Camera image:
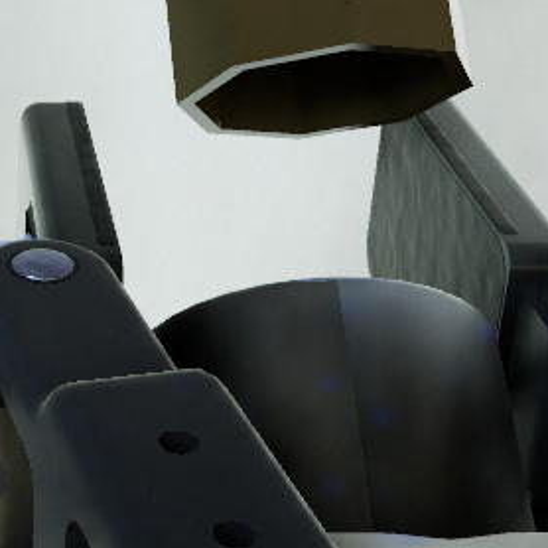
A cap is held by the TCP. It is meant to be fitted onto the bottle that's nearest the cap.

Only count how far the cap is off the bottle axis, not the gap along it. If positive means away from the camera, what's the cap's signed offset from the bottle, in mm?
+3.8 mm

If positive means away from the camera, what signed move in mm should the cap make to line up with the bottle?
-3.8 mm

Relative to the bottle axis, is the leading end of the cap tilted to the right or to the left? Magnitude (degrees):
left, 1°

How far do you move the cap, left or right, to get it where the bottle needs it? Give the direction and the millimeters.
4.1 mm right

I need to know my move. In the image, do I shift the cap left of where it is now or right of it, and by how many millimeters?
Right of it, 4.1 mm

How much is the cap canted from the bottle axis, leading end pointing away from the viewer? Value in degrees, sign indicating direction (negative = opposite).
13
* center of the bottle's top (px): (324, 95)
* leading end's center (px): (307, 346)
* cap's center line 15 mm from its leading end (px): (329, 516)
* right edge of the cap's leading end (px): (493, 327)
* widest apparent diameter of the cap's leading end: 366 px
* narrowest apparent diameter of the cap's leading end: 138 px
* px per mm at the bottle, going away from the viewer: 3.5
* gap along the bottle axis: 21.2 mm
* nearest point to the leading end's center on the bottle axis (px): (355, 334)
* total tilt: 13°
